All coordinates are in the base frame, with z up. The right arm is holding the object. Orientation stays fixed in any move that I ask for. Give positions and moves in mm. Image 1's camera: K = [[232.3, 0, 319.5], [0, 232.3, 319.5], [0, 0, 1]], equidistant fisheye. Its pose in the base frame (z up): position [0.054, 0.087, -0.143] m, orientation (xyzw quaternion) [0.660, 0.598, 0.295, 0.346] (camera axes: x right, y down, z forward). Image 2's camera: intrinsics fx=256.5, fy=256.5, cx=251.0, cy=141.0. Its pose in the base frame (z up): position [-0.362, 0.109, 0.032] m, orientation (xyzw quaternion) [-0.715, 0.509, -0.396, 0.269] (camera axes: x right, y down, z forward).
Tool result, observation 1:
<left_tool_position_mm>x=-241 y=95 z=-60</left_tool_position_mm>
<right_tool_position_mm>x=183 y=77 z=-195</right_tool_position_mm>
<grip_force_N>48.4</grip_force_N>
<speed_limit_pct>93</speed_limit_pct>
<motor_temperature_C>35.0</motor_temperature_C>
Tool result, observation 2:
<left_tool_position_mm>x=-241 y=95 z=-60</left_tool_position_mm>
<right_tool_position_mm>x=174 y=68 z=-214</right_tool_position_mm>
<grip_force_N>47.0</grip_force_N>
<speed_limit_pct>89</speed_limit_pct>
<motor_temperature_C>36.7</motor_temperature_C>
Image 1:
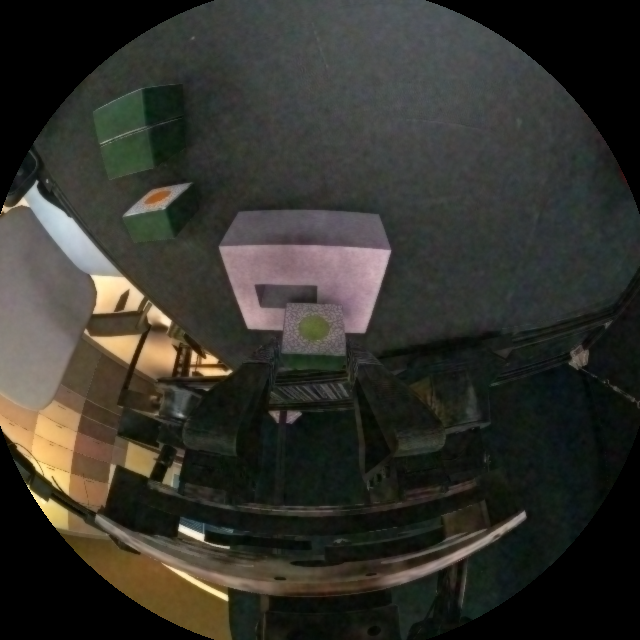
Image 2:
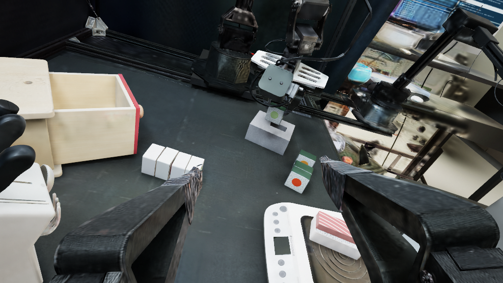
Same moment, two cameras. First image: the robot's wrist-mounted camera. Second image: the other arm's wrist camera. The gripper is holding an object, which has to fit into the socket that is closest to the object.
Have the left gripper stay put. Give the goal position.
x=-241 y=95 z=-60
